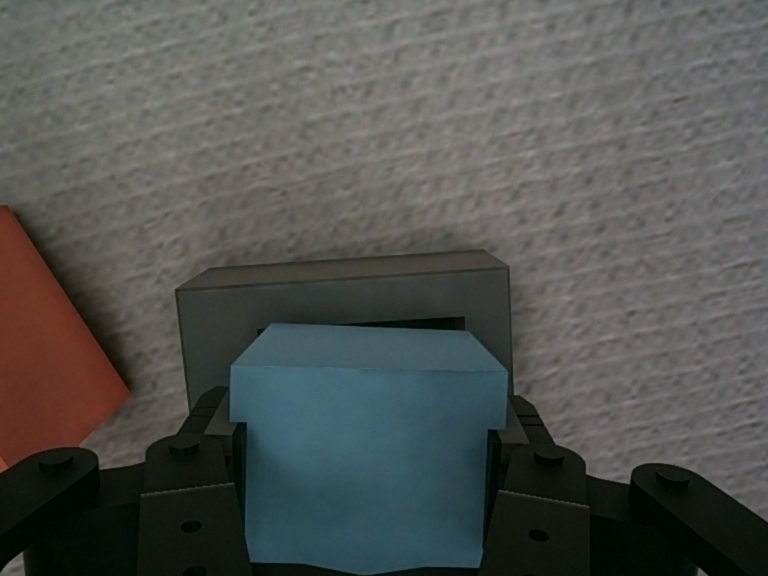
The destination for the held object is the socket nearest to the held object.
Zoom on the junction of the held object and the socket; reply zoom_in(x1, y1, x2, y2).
zoom_in(130, 146, 560, 576)
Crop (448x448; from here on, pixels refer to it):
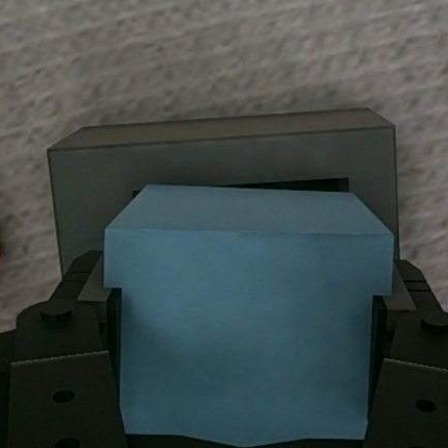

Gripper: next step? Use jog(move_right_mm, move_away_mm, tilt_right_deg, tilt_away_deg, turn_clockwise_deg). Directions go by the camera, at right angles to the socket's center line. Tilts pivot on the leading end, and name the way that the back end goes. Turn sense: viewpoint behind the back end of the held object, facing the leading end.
jog(0.3, 1.3, 0, 5, -6)
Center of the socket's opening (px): (248, 287)
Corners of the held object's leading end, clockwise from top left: (146, 184), (352, 191), (343, 391), (142, 386)
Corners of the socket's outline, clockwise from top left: (132, 190), (348, 176), (358, 379), (152, 394)
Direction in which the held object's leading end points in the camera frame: [-0.02, -0.08, 1.00]
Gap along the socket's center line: 4.8 mm
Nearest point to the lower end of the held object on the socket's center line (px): (248, 294)
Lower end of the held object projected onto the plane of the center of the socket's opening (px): (246, 282)
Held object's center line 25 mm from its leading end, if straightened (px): (246, 332)
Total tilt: 5°
